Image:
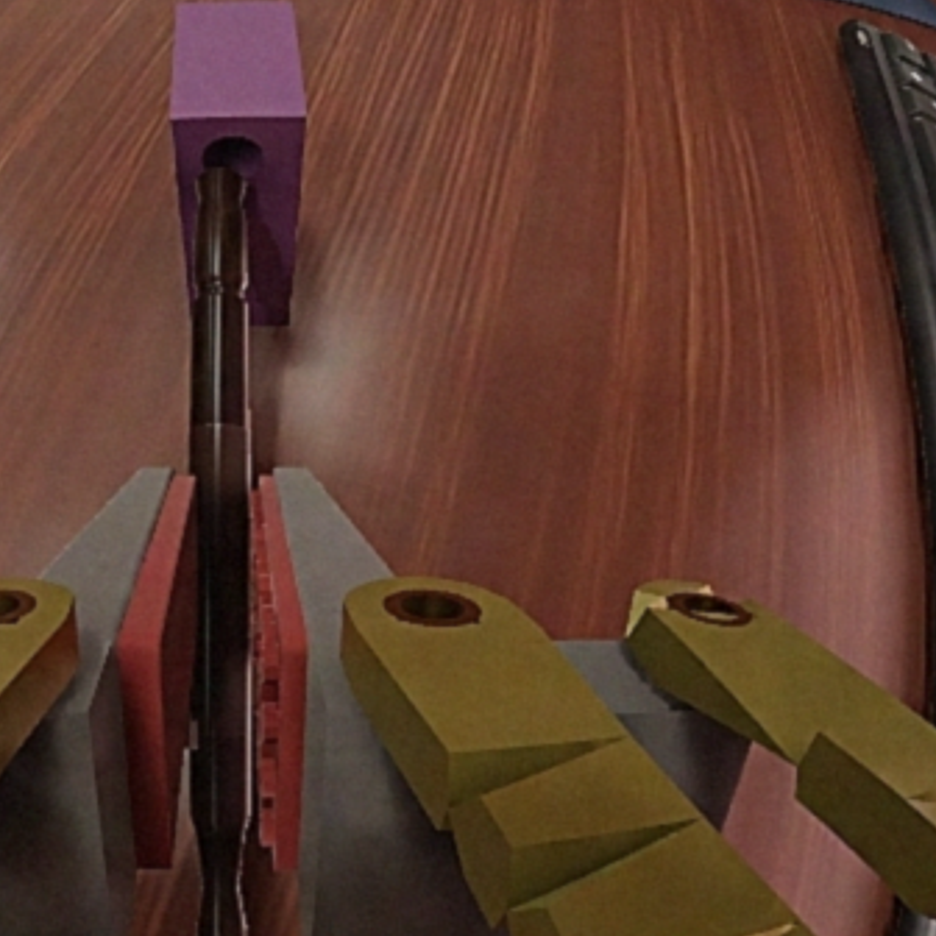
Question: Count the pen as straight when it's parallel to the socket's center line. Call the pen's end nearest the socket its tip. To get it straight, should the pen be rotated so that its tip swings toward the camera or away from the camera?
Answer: Away from the camera

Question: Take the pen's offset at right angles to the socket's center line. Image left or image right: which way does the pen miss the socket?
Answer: Image left

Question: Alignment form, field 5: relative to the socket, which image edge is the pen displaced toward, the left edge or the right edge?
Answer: Left edge

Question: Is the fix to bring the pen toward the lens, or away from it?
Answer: Toward the lens, 3 mm.

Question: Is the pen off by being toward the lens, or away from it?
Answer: Away from the lens, 3 mm.

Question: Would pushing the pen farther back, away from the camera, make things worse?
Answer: Yes
